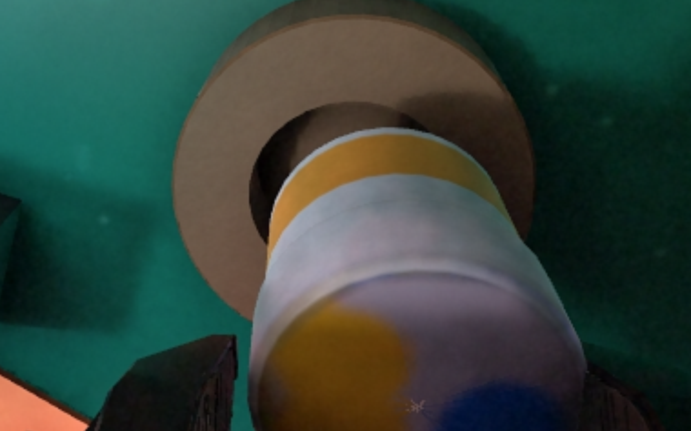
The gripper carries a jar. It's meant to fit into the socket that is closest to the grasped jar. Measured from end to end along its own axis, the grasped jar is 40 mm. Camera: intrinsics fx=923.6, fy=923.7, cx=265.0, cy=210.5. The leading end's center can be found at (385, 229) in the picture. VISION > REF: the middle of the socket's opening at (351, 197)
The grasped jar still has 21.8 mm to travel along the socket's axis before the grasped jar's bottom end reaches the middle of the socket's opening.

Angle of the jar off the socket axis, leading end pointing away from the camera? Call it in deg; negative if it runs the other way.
-2.0
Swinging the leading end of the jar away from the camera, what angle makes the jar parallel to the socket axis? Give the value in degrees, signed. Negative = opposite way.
2.0
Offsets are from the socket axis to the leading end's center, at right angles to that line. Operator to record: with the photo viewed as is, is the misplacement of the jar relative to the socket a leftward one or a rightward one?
Rightward
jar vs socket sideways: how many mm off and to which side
4.8 mm, right
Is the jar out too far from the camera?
No
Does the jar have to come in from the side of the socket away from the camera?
No
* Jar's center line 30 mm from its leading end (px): (400, 354)
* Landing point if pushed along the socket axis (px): (380, 172)
